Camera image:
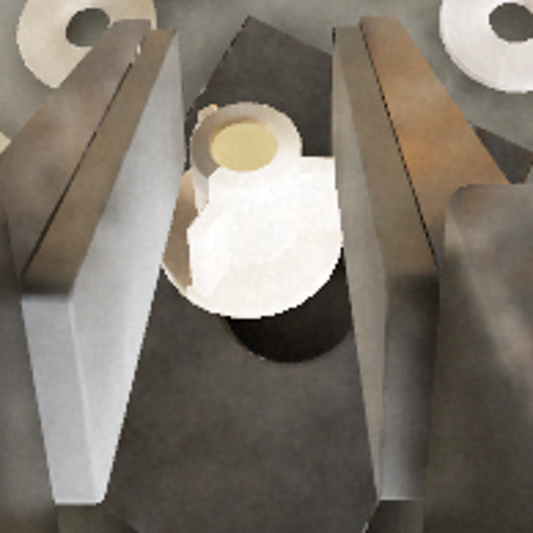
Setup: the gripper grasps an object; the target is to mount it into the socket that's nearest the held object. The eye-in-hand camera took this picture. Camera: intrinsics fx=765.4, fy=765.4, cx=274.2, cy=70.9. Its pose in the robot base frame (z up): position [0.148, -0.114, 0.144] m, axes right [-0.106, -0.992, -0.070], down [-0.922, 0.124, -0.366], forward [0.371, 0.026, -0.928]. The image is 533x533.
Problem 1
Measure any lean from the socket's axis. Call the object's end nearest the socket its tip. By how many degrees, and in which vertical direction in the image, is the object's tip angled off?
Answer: 22.1° down
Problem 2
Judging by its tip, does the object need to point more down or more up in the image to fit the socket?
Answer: up
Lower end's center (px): [249, 232]
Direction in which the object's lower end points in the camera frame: [0.01, 0.69, 0.72]
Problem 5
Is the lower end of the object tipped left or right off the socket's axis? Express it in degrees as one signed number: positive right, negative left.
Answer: -3.3
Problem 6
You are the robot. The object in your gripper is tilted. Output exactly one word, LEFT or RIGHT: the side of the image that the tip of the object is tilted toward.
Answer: LEFT
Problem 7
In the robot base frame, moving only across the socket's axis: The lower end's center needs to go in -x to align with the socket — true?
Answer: Yes
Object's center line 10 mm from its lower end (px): [247, 187]
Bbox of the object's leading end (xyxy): [157, 158, 341, 318]
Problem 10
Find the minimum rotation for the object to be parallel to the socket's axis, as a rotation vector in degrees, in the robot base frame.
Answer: [-6, -22, 0]
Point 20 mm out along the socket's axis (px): [279, 264]
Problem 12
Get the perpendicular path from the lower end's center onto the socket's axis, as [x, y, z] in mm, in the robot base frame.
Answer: [-3.7, -3.1, 0.0]
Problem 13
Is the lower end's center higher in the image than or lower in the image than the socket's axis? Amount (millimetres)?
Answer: 3 mm higher
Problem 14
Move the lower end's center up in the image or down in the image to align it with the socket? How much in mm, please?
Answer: 3 mm down
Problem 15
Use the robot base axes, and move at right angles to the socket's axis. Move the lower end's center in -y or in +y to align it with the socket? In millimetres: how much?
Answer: 3 mm -y
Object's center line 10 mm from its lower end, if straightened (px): [241, 217]
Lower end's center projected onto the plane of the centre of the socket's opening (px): [266, 259]
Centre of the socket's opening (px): [287, 281]
